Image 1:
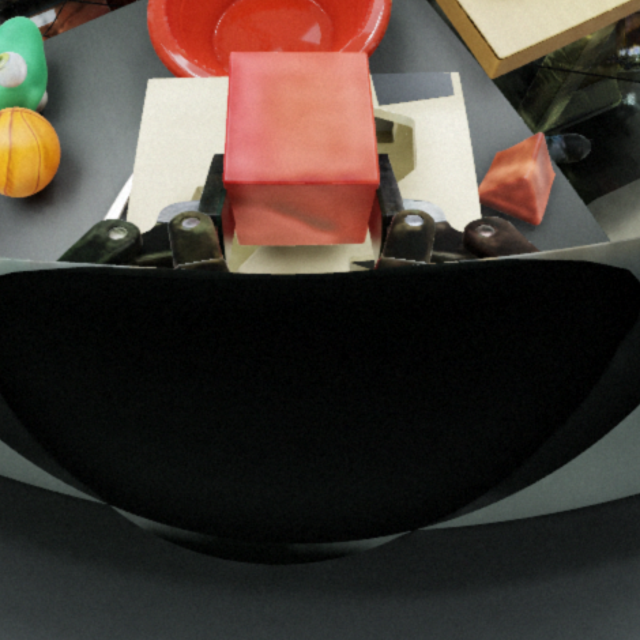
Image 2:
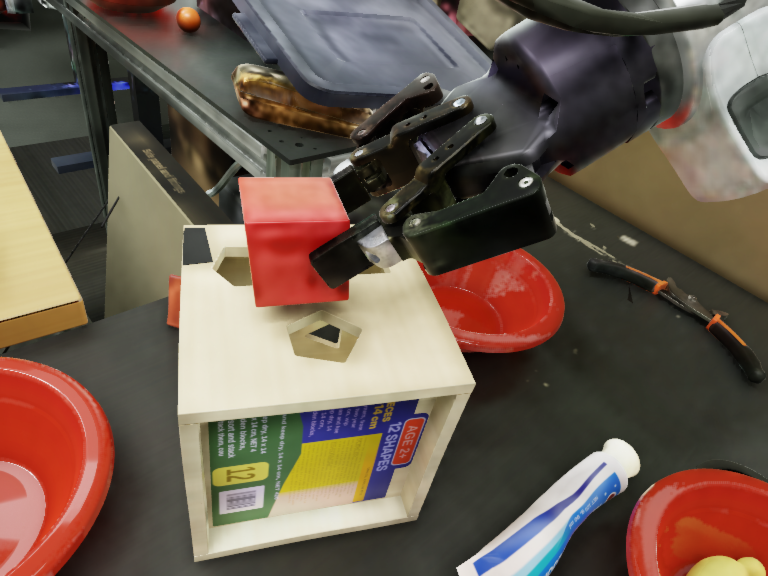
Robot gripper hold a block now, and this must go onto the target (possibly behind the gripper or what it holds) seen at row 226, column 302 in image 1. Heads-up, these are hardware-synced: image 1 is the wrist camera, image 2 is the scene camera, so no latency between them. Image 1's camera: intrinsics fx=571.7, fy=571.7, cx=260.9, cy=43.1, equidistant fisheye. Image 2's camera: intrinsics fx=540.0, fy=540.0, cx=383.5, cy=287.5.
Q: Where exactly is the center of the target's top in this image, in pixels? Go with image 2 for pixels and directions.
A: [315, 296]
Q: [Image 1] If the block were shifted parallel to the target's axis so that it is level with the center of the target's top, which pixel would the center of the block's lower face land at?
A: [302, 199]
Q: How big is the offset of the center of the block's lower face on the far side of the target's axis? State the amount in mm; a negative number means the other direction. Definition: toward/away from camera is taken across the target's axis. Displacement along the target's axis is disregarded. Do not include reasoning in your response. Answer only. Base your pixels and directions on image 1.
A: 11.2
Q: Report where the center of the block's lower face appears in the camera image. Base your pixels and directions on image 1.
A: [300, 186]
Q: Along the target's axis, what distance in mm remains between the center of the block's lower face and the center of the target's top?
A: 14.6 mm
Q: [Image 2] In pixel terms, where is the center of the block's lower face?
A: [296, 276]
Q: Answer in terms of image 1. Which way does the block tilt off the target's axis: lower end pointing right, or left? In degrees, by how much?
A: 0°
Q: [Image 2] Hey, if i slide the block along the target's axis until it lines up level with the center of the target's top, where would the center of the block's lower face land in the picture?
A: [295, 297]
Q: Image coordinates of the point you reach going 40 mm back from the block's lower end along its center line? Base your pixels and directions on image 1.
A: [296, 135]
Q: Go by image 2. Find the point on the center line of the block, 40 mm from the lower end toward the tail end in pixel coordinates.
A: [300, 212]
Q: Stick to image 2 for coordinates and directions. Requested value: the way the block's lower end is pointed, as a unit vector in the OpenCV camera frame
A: [-0.14, 0.76, 0.63]
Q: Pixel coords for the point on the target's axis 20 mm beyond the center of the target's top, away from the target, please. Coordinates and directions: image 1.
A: [300, 209]
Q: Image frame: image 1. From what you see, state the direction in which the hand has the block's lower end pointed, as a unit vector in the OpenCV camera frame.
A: [0.09, 0.61, 0.79]
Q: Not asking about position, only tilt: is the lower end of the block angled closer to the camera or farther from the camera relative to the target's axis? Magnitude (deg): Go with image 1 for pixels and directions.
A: Closer, 1°
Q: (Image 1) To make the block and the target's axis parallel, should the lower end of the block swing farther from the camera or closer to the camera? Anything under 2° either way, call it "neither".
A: neither
